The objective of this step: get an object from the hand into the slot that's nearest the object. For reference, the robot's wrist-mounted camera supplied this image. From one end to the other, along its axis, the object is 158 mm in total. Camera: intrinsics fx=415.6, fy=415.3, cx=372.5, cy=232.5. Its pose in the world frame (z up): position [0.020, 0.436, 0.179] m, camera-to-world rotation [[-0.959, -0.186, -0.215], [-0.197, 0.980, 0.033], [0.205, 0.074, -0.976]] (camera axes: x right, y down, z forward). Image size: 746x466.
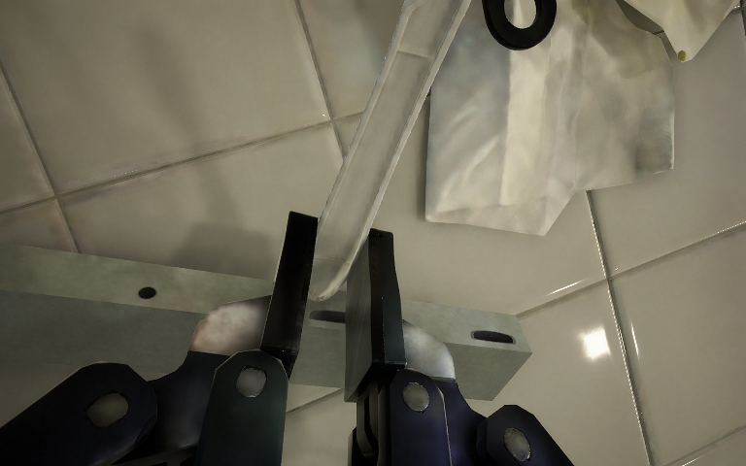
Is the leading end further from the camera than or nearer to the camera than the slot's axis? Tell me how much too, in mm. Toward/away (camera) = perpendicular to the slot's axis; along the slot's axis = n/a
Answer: 2 mm further
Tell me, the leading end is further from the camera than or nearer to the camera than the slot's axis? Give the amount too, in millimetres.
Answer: 2 mm further
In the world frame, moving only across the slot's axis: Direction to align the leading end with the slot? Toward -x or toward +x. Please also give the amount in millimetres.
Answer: 7 mm -x
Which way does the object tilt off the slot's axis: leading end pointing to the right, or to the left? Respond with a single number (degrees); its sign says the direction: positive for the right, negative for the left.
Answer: -3.2
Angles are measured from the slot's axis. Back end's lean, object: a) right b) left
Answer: a
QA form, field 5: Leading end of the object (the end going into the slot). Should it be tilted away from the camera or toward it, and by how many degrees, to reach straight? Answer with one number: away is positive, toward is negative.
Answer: -13.9°
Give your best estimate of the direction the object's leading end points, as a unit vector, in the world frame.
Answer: [0.01, 0.66, -0.76]
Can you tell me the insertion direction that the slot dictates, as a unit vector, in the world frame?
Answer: [0.00, 0.82, -0.57]
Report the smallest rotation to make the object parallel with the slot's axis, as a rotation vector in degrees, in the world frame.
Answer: [14, 0, 0]
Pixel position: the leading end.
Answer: (316, 298)
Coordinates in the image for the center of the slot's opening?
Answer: (337, 316)
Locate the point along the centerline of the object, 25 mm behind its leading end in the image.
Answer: (334, 254)
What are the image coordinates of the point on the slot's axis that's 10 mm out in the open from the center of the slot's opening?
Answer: (344, 294)
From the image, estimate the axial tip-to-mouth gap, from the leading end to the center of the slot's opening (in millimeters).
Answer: 3
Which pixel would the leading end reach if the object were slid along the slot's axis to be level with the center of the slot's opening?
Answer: (314, 304)
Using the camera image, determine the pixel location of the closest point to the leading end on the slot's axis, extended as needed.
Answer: (339, 311)
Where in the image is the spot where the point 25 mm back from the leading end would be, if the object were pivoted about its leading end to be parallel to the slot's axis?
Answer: (334, 237)
